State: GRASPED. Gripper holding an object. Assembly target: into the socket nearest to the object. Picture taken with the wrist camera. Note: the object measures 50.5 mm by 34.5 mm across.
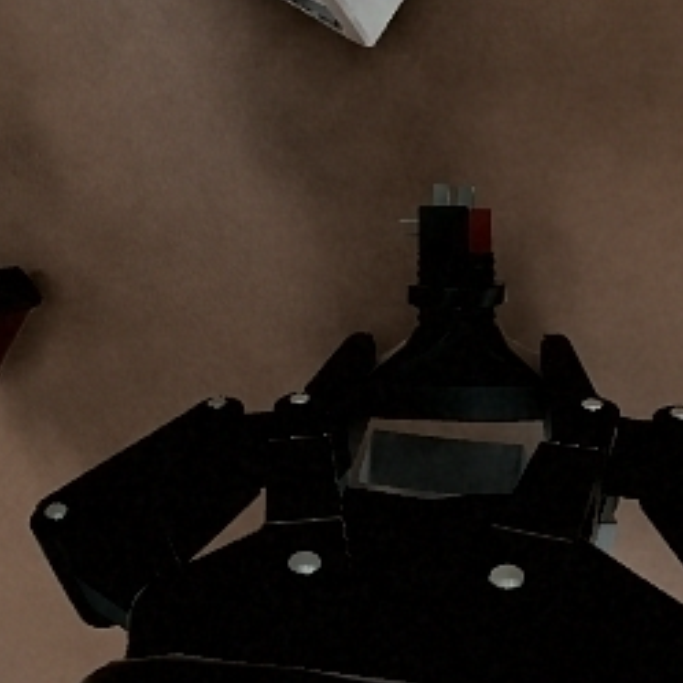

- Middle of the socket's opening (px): [448, 463]
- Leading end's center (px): [457, 401]
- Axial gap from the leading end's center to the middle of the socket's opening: 21.9 mm
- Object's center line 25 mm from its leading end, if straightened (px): [468, 323]
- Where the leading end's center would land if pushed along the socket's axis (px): [448, 463]
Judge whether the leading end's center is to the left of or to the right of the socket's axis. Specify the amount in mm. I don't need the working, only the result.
0.0 mm
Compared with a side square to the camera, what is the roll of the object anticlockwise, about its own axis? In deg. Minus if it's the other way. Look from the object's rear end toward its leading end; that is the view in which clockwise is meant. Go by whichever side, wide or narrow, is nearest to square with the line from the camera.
-4
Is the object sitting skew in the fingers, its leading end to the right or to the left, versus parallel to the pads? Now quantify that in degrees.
0°
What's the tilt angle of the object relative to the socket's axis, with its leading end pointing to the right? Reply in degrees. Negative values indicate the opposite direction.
8
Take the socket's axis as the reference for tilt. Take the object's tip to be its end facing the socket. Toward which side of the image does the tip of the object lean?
Right
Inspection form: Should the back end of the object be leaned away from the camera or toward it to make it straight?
The back end should be leaned 4° toward the camera.
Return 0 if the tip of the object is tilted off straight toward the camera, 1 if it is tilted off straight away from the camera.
0
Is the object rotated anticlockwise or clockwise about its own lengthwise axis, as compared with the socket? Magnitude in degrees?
Clockwise, 6°
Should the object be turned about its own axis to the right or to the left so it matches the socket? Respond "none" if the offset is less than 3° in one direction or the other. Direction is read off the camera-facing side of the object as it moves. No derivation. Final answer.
Right
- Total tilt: 9°
